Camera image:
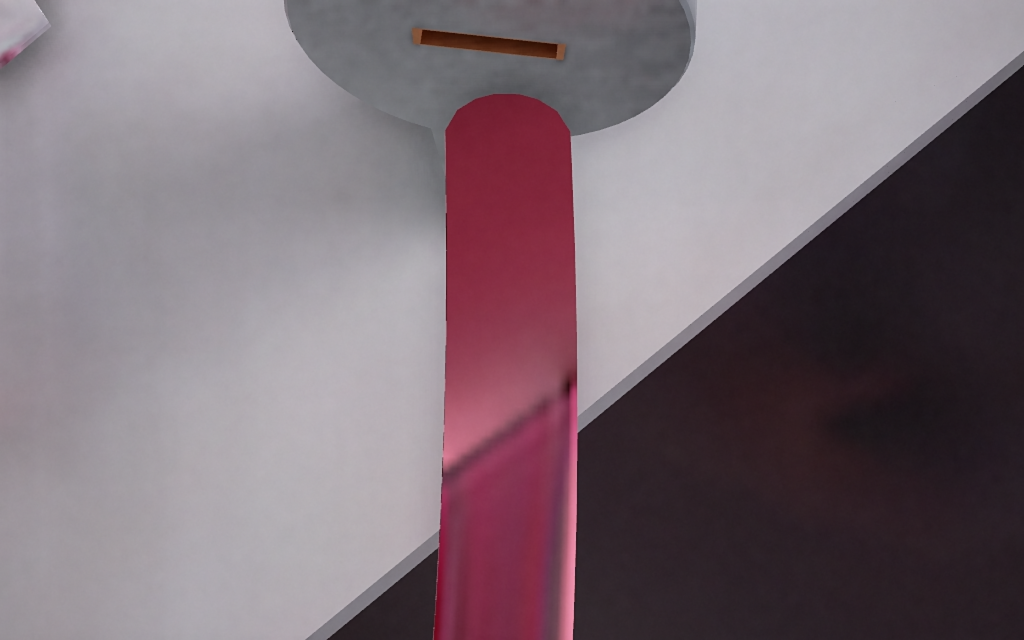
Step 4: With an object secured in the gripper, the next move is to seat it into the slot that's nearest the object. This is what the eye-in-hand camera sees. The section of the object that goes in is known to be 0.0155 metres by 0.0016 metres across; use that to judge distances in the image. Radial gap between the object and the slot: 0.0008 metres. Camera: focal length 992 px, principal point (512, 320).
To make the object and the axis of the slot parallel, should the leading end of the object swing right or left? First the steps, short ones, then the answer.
Leading end at (511, 96)
50 mm back along its center line: (496, 516)
If it were straight, that would be at (466, 512)
The difference has a component of 31.6 px right
At about 9.23 px/mm, that's 31.6 / 9.23 = 3.4 mm
Its rear end leans asin(3.4 / 50) = 4° that way, so its leading end points left
Answer: right

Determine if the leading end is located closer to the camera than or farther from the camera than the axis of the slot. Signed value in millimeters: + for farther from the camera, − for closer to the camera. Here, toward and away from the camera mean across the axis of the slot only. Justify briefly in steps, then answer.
Leading end at (511, 96), slot at (488, 44)
Gap along the axis ≈ 7.1 mm
Pushed straight in, it lands at (516, 45)
Its miss has a component of 1.6 px closer to the camera
Scale that way ≈ 4.57 px/mm
Offset = 1.6 / 4.57 = 0.4 mm
Answer: -0.4

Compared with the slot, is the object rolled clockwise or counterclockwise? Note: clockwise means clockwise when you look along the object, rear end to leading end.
clockwise

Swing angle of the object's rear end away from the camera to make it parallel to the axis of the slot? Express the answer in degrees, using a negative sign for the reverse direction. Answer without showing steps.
-6

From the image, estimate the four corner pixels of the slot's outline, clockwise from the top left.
(419, 29), (558, 44), (556, 58), (420, 43)

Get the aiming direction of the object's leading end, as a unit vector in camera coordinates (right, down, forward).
[0.03, -0.98, 0.21]

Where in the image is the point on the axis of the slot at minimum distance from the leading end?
(482, 94)

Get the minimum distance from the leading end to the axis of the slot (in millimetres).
3.5
